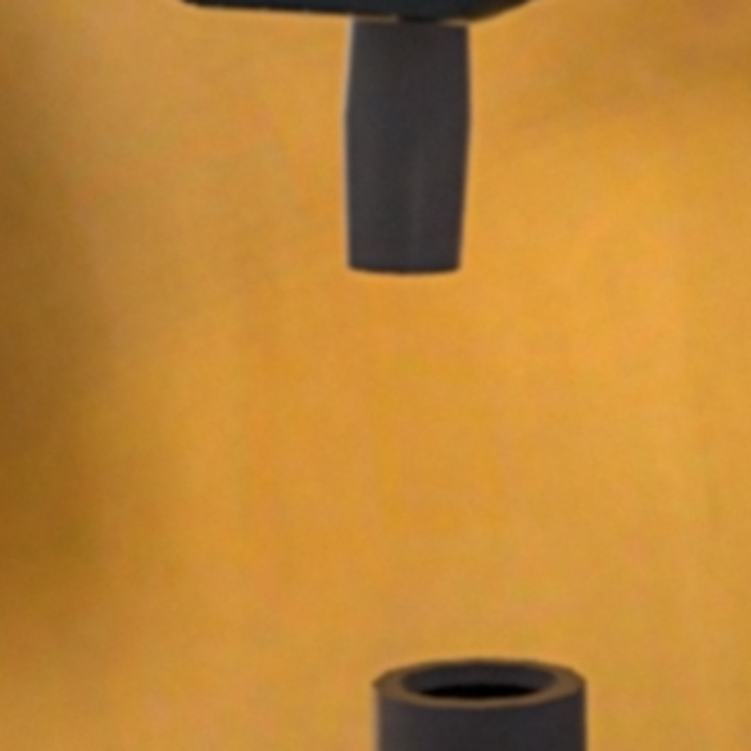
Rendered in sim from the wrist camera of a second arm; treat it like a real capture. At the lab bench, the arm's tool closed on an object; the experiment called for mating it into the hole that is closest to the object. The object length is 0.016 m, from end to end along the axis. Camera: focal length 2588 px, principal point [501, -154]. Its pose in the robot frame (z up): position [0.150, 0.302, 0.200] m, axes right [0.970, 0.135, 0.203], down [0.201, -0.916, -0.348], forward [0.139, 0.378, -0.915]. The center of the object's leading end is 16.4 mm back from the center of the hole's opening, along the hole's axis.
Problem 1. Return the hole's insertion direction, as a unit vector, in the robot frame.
[0.18, -0.95, -0.25]
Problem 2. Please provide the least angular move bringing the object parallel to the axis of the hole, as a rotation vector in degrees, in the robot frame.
[-5, -1, 0]
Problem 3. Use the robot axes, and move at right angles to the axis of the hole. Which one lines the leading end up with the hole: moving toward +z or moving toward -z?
-z
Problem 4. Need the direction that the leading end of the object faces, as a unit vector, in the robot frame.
[0.18, -0.93, -0.33]
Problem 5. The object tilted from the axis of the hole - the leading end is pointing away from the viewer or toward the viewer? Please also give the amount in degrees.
Away, 5 degrees
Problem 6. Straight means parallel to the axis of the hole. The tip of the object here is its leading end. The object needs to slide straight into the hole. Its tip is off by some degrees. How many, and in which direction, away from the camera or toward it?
5 degrees, away from the camera.
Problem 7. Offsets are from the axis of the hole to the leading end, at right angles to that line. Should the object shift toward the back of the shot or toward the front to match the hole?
Toward the back
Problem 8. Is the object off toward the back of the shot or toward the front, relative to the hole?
Toward the front
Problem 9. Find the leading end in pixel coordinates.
[403, 267]
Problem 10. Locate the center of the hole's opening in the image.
[477, 683]
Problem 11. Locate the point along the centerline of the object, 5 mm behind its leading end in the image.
[406, 141]
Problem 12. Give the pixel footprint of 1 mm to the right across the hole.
25.2
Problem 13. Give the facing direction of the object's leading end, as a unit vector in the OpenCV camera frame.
[-0.02, 1.00, -0.02]
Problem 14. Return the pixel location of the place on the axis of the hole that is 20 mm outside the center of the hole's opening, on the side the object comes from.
[480, 176]
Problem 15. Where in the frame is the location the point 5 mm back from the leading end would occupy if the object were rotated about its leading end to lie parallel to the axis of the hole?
[404, 141]
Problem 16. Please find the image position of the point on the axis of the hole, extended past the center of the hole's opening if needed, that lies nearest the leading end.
[479, 265]
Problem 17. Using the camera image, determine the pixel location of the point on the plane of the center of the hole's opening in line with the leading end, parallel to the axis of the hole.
[400, 692]
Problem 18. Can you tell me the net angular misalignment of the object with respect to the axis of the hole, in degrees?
5 degrees
